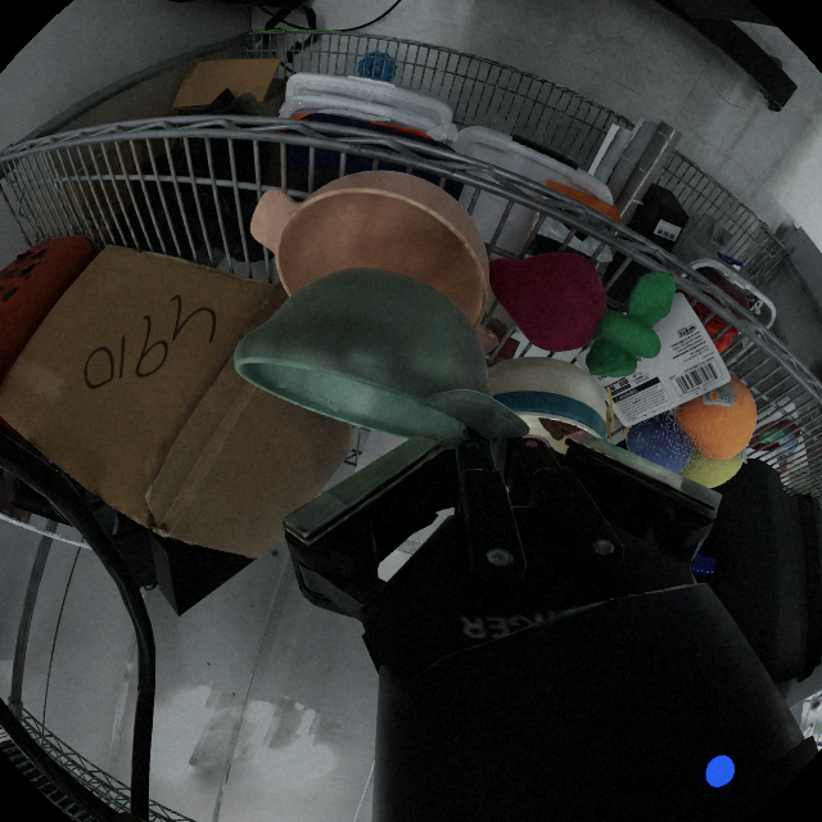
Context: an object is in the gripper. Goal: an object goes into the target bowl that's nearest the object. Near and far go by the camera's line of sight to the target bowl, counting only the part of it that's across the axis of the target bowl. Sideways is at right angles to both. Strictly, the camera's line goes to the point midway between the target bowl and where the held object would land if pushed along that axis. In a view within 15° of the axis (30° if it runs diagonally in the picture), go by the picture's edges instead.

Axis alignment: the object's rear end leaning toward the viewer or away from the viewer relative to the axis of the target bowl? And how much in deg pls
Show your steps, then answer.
If it were straight, the object would be seen about 48° from end-on
It's seen about 66° from end-on
Its rear end leans 66 - 48 = 18° away from the viewer, so its leading end points toward the viewer
Final answer: away, 18°
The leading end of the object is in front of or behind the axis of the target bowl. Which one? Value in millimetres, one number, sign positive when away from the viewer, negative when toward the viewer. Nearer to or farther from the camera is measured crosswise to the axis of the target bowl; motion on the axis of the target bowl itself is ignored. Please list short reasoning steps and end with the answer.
Leading end at [393, 312], target bowl at [374, 288]
Gap along the axis ≈ 20.1 mm
Pushed straight in, it lands at [404, 286]
Its miss has a component of 13.6 px toward the viewer
Scale that way ≈ 1.33 px/mm
Offset = 13.6 / 1.33 = 10.2 mm
Final answer: -10.2
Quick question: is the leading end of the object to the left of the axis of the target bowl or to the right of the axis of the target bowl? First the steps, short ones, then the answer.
Leading end at [393, 312], target bowl at [374, 288]
Gap along the axis ≈ 20.1 mm
Pushed straight in, it lands at [404, 286]
Its miss has a component of 26.1 px to the right
Scale that way ≈ 1.89 px/mm
Offset = 26.1 / 1.89 = 13.8 mm
Final answer: right
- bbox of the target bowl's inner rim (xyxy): [278, 193, 481, 355]
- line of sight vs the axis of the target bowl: 46°
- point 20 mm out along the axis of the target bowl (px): [362, 313]
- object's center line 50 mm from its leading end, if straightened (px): [359, 398]
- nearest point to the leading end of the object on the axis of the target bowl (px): [361, 313]
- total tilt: 18°
